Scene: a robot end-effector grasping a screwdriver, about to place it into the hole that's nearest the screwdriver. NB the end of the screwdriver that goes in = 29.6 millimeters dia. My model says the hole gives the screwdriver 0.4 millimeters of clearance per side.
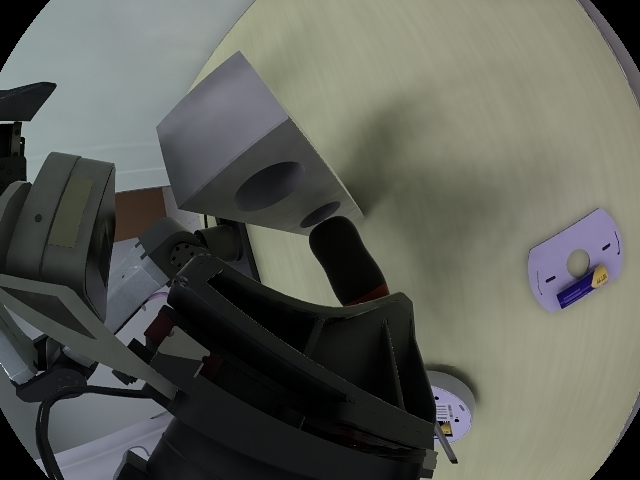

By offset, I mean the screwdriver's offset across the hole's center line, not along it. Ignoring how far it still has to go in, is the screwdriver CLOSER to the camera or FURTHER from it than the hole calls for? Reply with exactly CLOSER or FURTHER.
CLOSER
